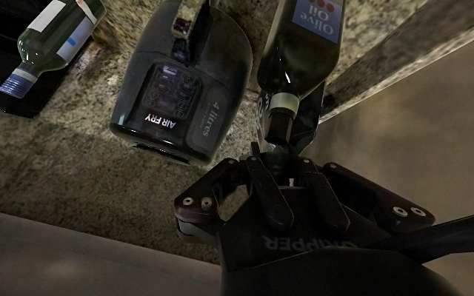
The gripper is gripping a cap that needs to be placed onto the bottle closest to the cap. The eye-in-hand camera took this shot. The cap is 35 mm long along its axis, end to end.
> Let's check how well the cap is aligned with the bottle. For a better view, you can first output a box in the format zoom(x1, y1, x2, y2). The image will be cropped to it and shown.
zoom(230, 100, 330, 200)
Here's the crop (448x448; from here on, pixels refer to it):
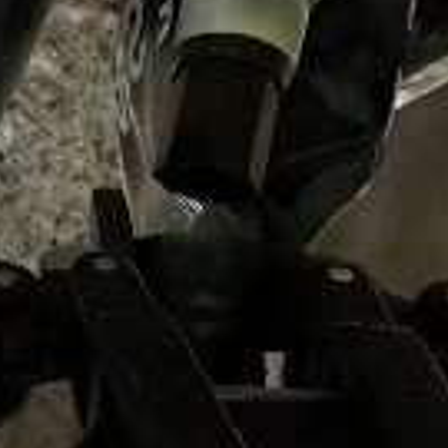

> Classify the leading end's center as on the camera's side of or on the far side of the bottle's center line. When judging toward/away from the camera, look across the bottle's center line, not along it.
Camera's side

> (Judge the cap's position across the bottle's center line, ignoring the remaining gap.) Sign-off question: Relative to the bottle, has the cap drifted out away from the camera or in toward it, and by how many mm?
In toward the camera, 3 mm

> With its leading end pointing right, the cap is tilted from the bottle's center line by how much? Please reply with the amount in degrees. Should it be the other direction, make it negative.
-13

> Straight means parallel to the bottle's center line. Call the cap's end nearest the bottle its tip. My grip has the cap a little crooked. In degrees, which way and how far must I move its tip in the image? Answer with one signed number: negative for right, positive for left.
-13°

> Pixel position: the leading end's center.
(187, 251)

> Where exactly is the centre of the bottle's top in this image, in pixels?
(204, 184)

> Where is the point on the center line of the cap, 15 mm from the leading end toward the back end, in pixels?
(189, 317)

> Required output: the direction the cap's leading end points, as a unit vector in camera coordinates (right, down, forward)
[0.05, -0.95, 0.32]

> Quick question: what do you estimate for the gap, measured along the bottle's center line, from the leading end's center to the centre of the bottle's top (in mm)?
18

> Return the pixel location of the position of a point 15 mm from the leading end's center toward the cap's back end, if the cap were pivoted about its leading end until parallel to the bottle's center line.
(173, 315)

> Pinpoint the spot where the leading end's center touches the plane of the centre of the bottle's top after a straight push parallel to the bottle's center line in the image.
(204, 179)
